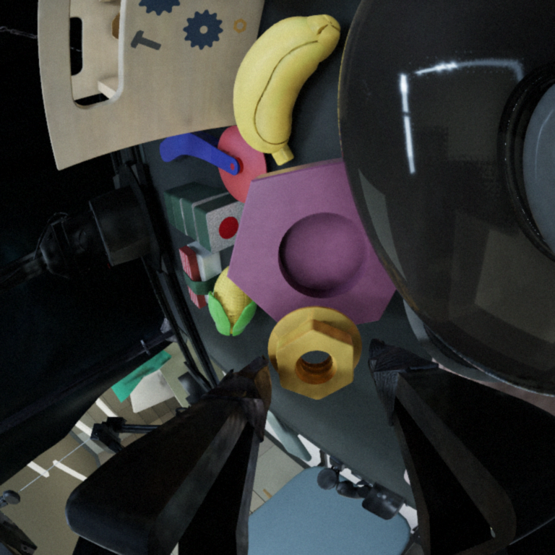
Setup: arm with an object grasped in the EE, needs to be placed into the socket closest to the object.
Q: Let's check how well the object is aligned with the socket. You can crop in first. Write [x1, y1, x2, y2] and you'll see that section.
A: [200, 190, 450, 440]
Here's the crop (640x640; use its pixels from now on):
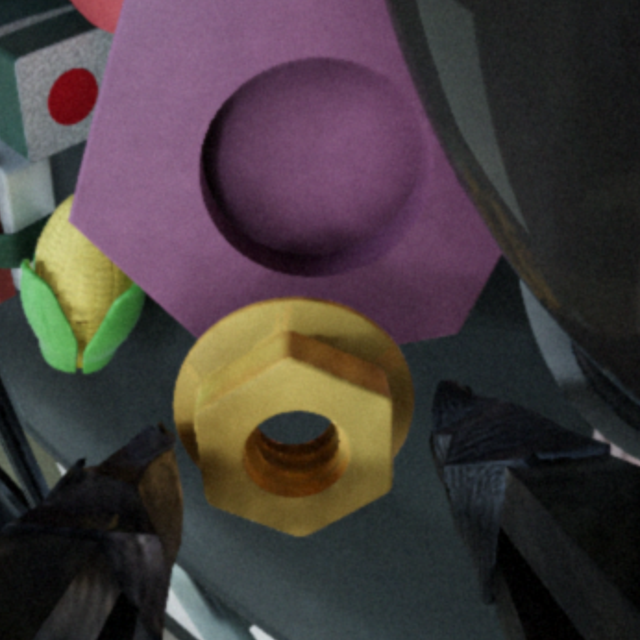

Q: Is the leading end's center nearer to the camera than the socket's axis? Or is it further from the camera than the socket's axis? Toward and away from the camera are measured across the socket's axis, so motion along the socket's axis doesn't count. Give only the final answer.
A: Further

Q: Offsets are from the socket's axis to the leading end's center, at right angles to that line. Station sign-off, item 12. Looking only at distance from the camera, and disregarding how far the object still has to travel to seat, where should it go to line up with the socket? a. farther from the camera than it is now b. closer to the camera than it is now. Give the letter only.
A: b

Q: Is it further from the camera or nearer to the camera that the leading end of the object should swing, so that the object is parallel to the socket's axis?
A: Nearer

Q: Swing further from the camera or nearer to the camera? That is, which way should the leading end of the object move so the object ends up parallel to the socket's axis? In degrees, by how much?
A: 11° nearer

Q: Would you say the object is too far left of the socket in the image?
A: Yes

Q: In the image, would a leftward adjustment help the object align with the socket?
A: No
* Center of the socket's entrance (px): (318, 174)
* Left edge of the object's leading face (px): (177, 418)
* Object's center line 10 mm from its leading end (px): (295, 443)
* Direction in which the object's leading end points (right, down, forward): [0.10, -0.27, 0.96]
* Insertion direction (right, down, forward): [0.06, -0.44, 0.89]
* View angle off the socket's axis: 23°
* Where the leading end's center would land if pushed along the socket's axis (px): (287, 318)
